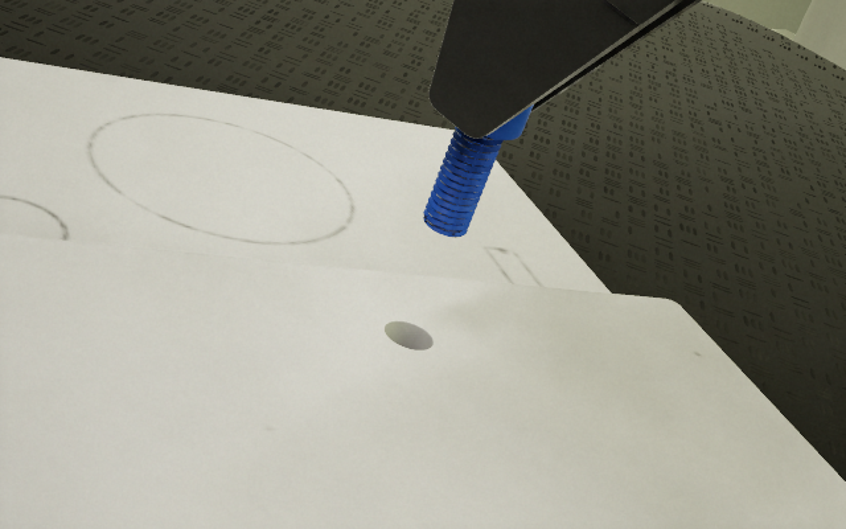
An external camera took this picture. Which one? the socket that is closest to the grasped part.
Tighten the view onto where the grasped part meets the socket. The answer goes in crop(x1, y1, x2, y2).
crop(220, 90, 540, 410)
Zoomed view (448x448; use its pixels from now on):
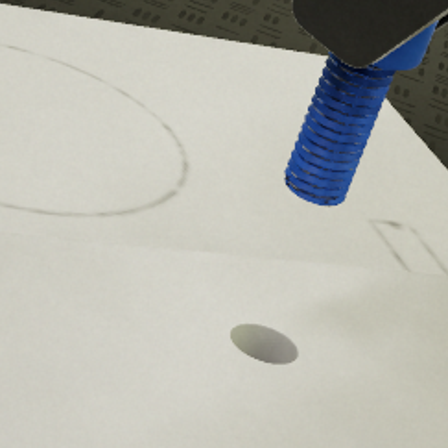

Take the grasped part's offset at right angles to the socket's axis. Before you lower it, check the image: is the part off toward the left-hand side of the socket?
Yes

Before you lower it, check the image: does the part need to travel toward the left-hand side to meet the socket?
No

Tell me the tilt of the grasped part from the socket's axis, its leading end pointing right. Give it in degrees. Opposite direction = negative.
-1

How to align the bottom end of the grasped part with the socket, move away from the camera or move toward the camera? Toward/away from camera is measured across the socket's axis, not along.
toward

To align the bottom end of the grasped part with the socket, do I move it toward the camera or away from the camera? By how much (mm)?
toward, 1.4 mm

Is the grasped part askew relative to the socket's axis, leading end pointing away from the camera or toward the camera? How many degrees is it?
away, 4°

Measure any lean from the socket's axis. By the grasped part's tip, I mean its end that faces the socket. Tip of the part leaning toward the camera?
No

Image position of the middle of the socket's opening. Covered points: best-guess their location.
(264,342)

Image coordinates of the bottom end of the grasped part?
(313,187)

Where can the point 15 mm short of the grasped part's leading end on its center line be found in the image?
(354,82)

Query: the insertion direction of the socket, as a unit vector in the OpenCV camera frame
[-0.31, 0.85, 0.43]

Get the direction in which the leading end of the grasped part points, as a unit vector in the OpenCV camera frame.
[-0.31, 0.81, 0.49]

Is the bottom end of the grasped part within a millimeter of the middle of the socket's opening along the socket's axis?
no

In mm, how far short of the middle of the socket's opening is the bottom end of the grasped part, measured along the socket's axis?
22.1 mm

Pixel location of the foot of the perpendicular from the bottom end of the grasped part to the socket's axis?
(319,194)

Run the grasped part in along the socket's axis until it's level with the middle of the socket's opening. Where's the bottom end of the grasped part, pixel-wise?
(259,335)

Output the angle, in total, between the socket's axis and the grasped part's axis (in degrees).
4°
